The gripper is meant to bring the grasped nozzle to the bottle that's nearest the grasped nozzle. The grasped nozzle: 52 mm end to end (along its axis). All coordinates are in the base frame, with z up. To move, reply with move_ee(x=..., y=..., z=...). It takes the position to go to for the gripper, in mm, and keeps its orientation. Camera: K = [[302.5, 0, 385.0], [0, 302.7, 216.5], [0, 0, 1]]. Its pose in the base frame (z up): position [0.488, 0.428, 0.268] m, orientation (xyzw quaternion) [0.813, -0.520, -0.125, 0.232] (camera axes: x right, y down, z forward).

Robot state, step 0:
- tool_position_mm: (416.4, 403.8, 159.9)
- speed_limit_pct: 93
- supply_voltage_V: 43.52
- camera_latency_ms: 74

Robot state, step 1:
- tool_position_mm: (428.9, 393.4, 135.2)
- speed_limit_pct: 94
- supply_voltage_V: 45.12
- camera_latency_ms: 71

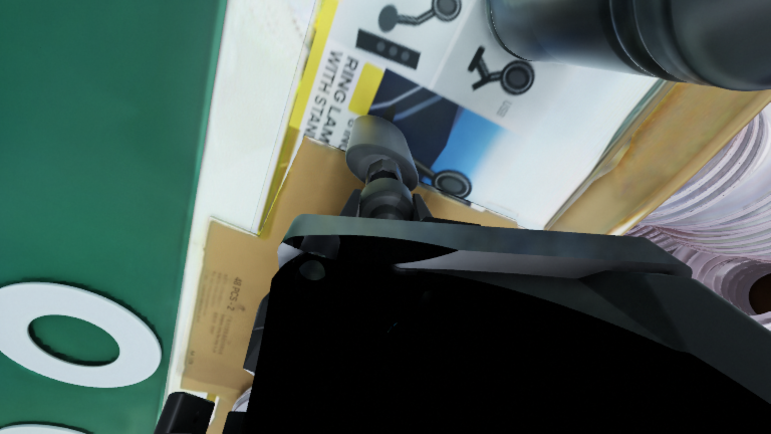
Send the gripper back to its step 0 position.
move_ee(x=416.4, y=403.8, z=159.9)
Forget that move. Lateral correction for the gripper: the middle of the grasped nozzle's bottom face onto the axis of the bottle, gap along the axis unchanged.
move_ee(x=427.5, y=392.8, z=135.2)
